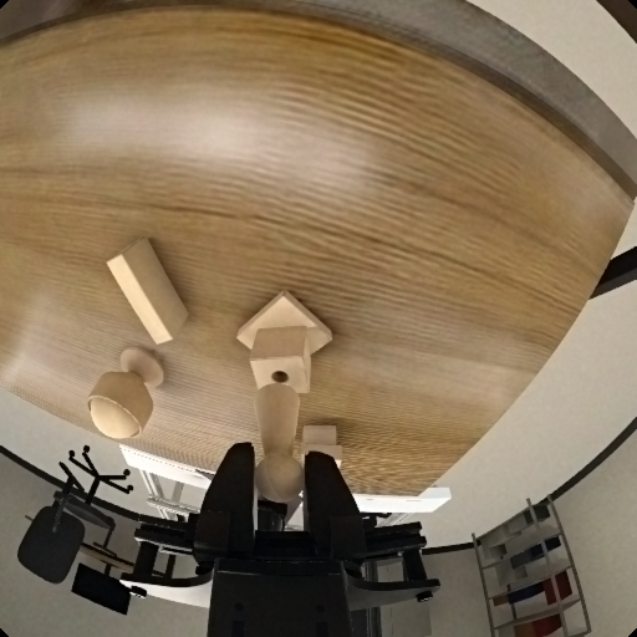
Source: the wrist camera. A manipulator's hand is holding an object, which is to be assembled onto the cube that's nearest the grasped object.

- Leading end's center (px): [276, 401]
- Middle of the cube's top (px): [280, 377]
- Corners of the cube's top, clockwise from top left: [247, 359], [303, 356], [310, 393], [259, 395]
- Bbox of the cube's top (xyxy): [247, 356, 310, 395]
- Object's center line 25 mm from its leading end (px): [277, 435]
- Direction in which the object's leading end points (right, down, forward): [-0.13, -0.40, 0.91]
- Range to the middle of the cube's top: 17.6 cm
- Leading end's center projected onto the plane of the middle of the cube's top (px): [280, 376]
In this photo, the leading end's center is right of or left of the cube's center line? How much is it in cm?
0.0 cm
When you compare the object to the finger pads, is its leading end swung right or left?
Left
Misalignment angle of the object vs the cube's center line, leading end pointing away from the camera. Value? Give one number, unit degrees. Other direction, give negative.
11.0
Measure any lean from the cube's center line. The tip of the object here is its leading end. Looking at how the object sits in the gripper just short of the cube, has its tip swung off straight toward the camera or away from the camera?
Its tip has swung 11.0° away from the camera.
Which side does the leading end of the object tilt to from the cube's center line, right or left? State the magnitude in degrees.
6.1° left
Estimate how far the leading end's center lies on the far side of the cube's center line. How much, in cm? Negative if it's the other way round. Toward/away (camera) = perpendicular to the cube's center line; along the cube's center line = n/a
0.0
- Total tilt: 12.5°
